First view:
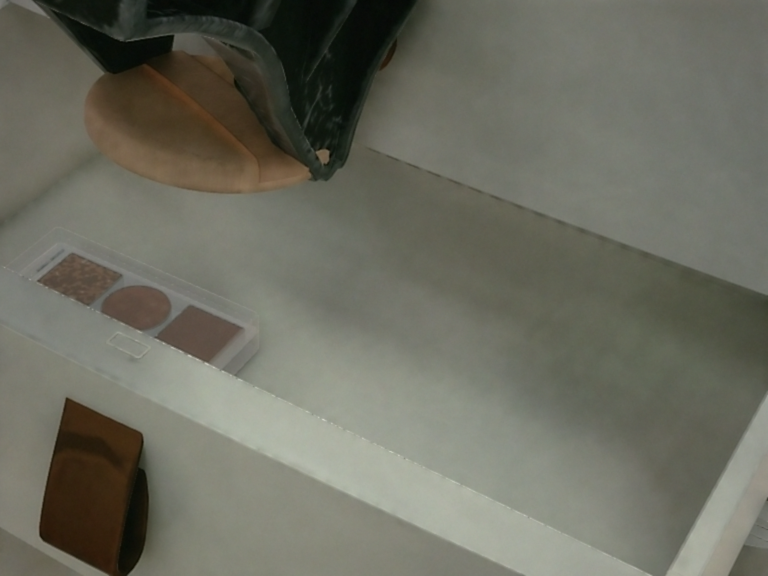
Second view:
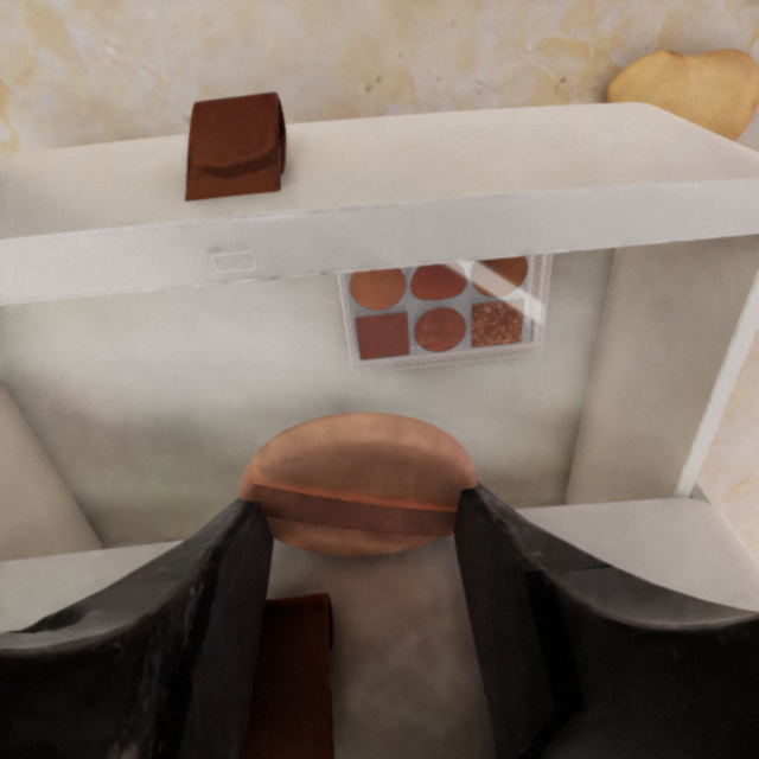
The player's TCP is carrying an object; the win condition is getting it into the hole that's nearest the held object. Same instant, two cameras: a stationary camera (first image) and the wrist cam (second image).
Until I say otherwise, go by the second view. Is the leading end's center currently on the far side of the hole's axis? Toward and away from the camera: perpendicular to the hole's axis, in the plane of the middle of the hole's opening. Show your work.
The second view: leading end at (361, 477), hole at (276, 427)
The first view: leading end at (209, 137), hole at (261, 229)
Let g be the gap along the axis, d the offset away from the second view's camera, and s the offset to the right in the second view
s ≈ 22.1 mm
In the second view it looks 10.4 mm out along the axis: 0.68 g + 0.73 d - 0.08 s = 10.4
In the first view it looks -11.9 mm across the axis (right is positive): 0.69 d - 0.72 s = -11.9
Solving: g = 11.7 mm, d = 5.8 mm
Answer: yes
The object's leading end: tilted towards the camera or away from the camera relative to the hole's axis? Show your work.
Leading end at (361, 477)
10 mm back along its center line: (362, 513)
If it were straight, that would be at (363, 508)
The difference has a component of 5.1 px away from the camera
At about 2.71 px/mm, that's 5.1 / 2.71 = 1.9 mm
Its back end leans asin(1.9 / 10) = 11° that way, so its leading end points towards the camera
Answer: towards
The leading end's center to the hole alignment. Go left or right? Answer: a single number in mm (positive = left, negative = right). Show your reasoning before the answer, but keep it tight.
Leading end at (361, 477), hole at (276, 427)
Gap along the axis ≈ 11.8 mm
Pushed straight in, it lands at (359, 445)
Its miss has a component of 83.3 px right
Scale that way ≈ 3.77 px/mm
Offset = 83.3 / 3.77 = 22.1 mm
Answer: 22.1
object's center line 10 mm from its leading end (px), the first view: (213, 98)
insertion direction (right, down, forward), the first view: [-0.05, 0.76, 0.65]
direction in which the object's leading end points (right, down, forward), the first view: [-0.17, 0.83, 0.52]
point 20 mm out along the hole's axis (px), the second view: (269, 485)
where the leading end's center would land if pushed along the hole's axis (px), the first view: (210, 178)
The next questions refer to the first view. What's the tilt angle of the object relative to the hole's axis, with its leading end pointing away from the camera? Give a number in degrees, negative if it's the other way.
-8
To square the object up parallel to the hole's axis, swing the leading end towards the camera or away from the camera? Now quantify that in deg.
8° away
